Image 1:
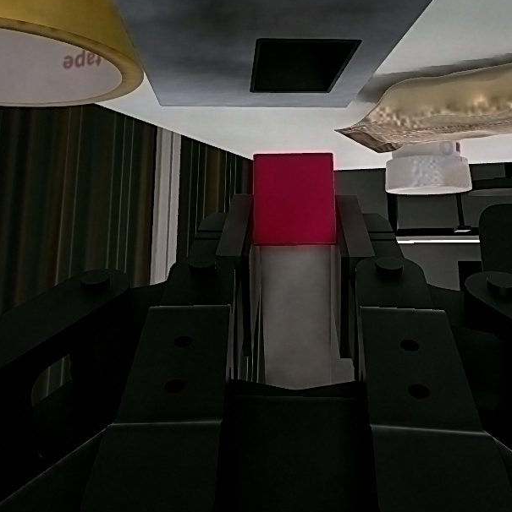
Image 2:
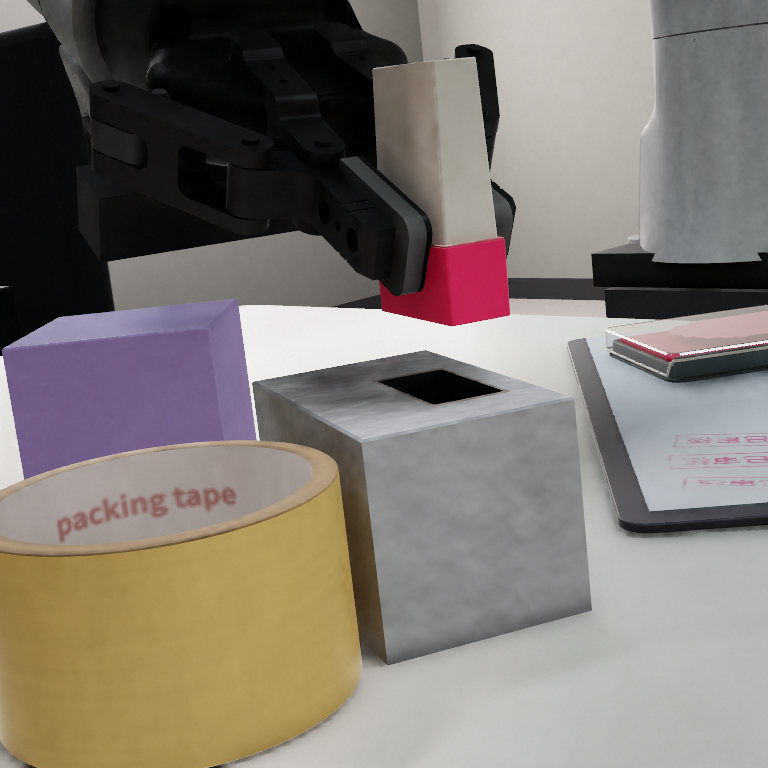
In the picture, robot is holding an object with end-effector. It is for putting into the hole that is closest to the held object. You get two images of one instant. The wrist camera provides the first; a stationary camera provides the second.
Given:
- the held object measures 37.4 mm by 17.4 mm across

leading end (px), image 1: (293, 163)
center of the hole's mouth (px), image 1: (298, 69)
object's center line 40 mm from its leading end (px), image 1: (297, 335)
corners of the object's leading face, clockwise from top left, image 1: (252, 153), (333, 152), (324, 171), (261, 172)
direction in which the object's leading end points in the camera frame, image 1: [-0.01, -0.97, 0.22]
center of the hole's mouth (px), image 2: (437, 386)
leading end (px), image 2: (443, 313)
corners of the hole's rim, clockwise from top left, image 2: (377, 381), (441, 369), (504, 390), (434, 404)
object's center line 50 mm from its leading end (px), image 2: (426, 116)
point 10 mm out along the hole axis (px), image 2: (434, 349)
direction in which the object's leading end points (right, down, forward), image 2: [0.10, 0.97, 0.22]
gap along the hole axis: 21 mm
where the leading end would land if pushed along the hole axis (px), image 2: (452, 392)
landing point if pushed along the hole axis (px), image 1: (291, 81)
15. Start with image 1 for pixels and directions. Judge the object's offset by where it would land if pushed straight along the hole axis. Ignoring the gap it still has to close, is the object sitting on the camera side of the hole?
No
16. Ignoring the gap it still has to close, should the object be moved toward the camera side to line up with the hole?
Yes
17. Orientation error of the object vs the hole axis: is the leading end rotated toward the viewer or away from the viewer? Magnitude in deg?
toward, 1°
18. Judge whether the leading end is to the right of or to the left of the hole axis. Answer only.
left
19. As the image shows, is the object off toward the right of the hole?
No
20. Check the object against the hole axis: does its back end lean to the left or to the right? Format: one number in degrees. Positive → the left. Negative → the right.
0
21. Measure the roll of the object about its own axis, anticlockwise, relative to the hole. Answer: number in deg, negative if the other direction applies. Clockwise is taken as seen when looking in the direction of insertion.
6
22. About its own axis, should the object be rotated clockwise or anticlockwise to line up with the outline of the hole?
clockwise
